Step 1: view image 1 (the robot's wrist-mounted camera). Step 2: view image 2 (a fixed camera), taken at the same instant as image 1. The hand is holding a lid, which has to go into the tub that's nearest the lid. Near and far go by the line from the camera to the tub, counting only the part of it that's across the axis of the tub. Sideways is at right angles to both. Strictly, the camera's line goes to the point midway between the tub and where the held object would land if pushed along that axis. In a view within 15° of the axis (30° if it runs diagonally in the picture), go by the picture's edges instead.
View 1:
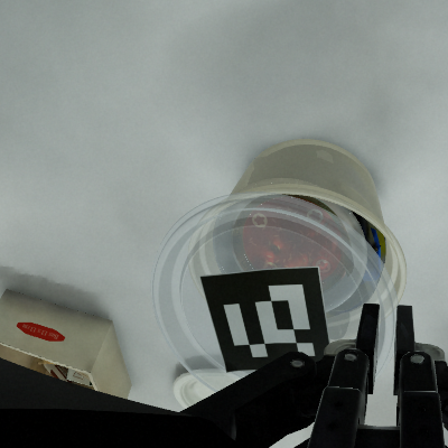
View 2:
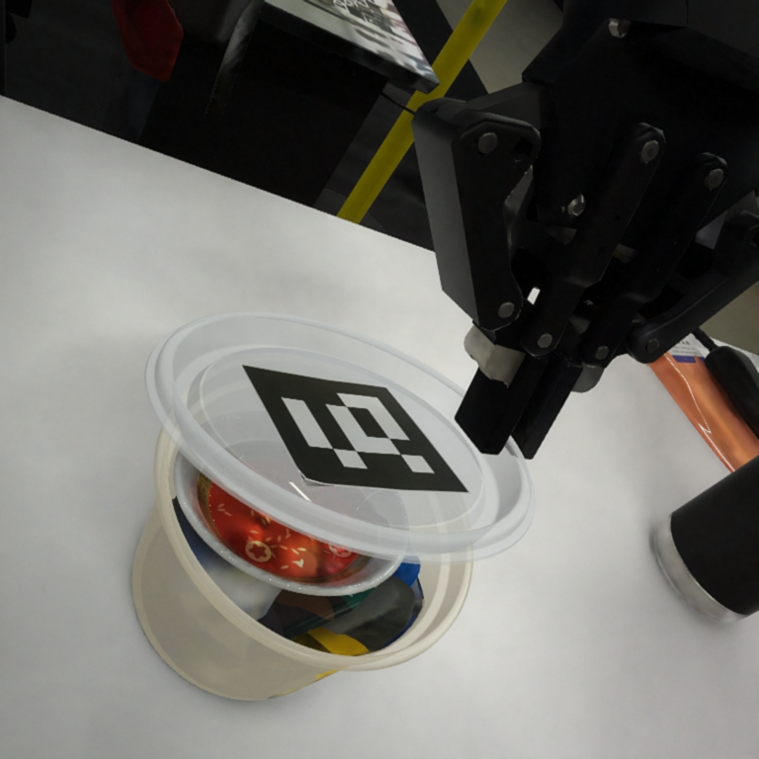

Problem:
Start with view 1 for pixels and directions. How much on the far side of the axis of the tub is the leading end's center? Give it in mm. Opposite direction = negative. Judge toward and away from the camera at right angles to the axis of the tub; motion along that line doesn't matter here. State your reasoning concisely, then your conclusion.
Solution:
View 1: leading end at [270, 311], tub at [294, 281]
View 2: leading end at [343, 434], tub at [332, 489]
Let g be the gap along the axis, d the offset away from view 1's camera, and s the offset to the right in view 1
s ≈ -9.0 mm
In view 1 it looks 16.1 mm out along the axis: 0.74 g + 0.68 d + 0.02 s = 16.1
In view 2 it looks 14.2 mm out along the axis: 0.69 g - 0.63 d + 0.36 s = 14.2
Solving: g = 23.6 mm, d = -1.8 mm
So: -1.8
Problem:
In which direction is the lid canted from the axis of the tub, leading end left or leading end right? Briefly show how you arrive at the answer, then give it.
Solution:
Leading end at [270, 311]
10 mm back along its center line: [265, 323]
If it were straight, that would be at [267, 328]
The difference has a component of 2.9 px left
At about 2.18 px/mm, that's 2.9 / 2.18 = 1.3 mm
Its rear end leans asin(1.3 / 10) = 7° that way, so its leading end points right
So: right
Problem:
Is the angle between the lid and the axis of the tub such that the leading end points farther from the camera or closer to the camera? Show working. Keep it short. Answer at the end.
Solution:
If it were straight, the lid would be seen about 52° from end-on
It's seen about 35° from end-on
Its rear end leans 52 - 35 = 17° closer to the camera, so its leading end points farther from the camera
So: farther
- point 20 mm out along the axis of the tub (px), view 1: [290, 311]
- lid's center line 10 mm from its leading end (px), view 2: [355, 407]
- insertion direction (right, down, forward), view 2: [-0.51, 0.61, 0.61]
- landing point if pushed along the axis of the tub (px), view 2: [308, 475]
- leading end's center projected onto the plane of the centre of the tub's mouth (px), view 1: [277, 275]
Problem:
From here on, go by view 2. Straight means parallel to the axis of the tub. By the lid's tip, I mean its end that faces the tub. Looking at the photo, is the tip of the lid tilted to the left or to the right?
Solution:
To the right.
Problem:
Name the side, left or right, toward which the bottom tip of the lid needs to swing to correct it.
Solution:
left
